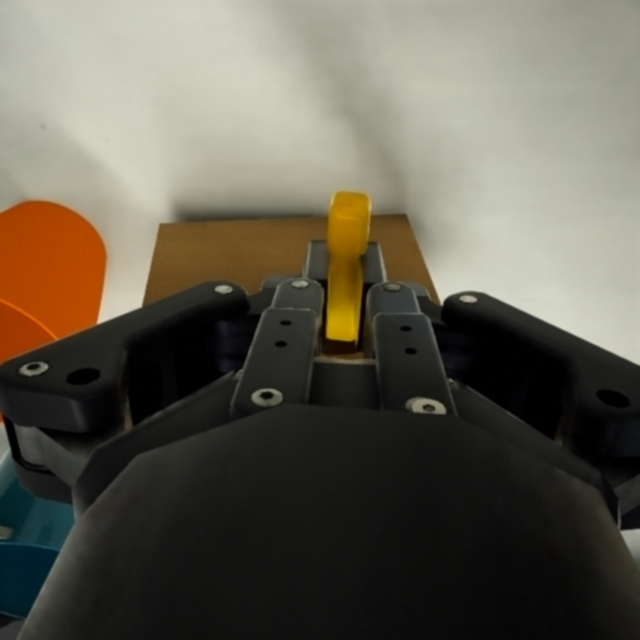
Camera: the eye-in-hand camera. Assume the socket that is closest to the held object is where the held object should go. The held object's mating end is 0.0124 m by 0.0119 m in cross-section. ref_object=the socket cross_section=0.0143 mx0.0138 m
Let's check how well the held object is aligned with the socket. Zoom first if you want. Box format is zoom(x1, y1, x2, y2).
zoom(280, 240, 450, 410)
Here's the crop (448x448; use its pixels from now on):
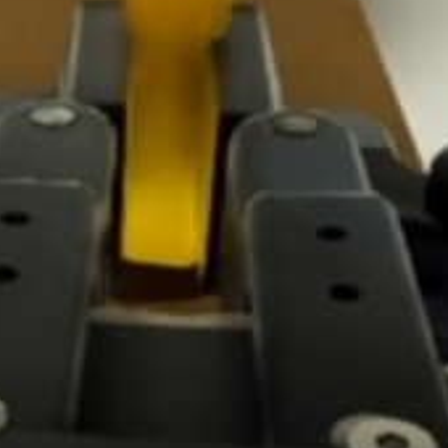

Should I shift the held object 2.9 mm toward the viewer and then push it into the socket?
No. Roll the held object 12.8° anticlockwise, as seen from its back end. Then make that move, and push it straight in.

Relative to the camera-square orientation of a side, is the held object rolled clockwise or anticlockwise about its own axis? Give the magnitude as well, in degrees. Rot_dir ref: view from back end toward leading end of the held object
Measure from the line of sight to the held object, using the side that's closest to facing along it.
clockwise, 3.3°

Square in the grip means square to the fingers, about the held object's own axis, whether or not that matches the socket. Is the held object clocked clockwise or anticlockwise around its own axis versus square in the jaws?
clockwise

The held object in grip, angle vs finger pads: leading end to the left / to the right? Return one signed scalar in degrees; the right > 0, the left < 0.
0.1
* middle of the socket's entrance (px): x=156, y=265
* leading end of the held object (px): x=161, y=242
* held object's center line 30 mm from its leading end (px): x=173, y=62
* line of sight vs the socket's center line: 46.5°
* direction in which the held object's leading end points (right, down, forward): [-0.02, 0.73, 0.68]
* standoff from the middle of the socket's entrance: 1.5 mm
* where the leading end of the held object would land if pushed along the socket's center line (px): x=161, y=250
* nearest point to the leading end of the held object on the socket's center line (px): x=156, y=257
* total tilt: 1.6°
